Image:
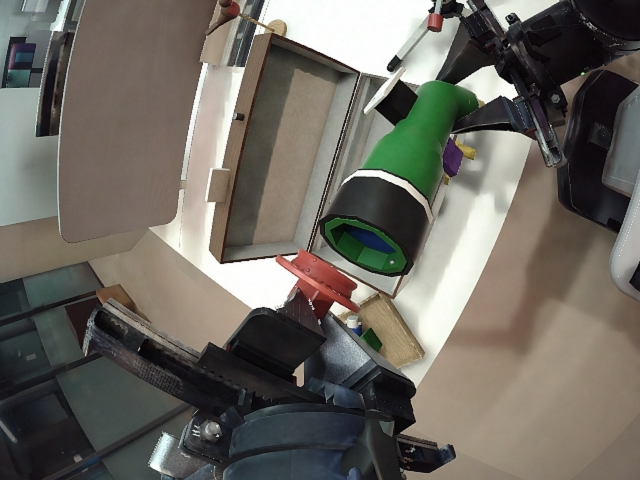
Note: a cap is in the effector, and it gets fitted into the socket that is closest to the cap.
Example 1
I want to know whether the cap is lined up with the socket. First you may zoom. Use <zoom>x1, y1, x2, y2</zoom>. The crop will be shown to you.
<zoom>240, 120, 440, 320</zoom>
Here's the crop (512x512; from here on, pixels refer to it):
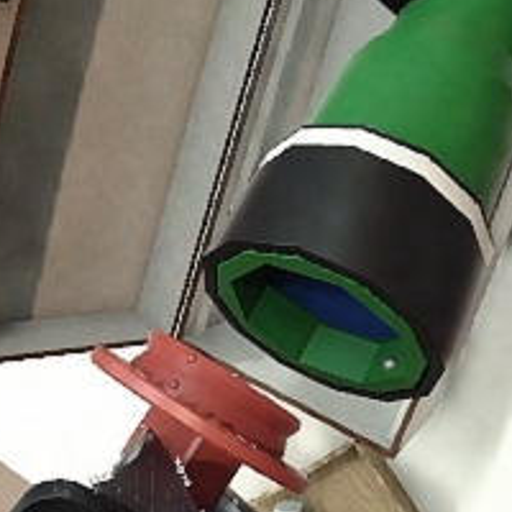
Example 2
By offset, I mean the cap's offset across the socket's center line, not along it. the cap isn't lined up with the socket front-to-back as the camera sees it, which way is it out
back, away from the camera
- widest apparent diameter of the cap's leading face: 178 px
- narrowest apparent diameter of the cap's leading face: 7 px
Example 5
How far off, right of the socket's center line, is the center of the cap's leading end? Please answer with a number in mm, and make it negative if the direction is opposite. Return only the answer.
-12
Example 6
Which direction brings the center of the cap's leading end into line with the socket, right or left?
right
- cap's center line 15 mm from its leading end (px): (193, 431)
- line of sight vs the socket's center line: 65 deg
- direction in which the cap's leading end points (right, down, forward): [0.54, -0.84, 0.09]
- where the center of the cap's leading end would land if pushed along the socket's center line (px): (264, 313)
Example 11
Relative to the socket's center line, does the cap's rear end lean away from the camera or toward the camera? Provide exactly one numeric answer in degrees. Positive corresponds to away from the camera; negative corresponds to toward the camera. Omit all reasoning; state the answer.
17
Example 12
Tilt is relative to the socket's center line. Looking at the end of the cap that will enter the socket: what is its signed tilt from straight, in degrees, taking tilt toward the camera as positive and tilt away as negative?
17°
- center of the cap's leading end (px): (228, 375)
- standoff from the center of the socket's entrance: 18 mm
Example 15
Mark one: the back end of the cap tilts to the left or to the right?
left
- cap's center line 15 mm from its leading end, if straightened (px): (196, 430)
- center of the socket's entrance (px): (317, 328)
